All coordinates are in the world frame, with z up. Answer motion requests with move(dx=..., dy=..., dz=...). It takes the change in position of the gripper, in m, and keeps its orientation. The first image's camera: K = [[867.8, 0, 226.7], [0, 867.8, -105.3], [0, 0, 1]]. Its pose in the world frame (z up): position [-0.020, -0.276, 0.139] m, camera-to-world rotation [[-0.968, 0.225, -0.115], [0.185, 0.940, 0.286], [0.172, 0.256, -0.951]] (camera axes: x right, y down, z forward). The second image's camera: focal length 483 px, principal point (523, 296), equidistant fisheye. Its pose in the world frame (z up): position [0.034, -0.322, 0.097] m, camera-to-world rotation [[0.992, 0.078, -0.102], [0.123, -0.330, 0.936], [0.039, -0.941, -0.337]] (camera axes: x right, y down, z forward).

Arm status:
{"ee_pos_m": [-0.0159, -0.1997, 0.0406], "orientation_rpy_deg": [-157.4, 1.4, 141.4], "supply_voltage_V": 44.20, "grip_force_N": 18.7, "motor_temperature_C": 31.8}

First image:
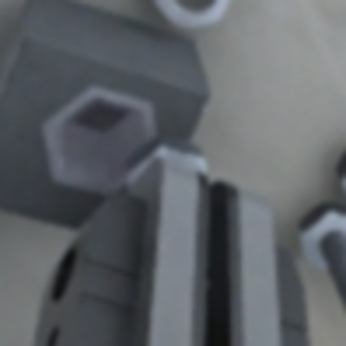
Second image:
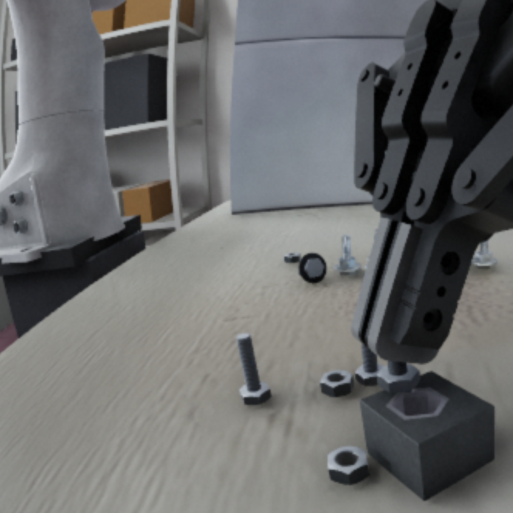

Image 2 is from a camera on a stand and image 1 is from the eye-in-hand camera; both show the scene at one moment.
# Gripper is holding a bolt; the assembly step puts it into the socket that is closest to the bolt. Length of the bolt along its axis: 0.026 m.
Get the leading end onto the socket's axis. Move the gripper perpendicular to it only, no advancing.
move(dx=0.0081, dy=-0.0065, dz=0.0000)

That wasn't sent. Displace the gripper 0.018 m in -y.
move(dx=0.0000, dy=-0.0180, dz=0.0000)
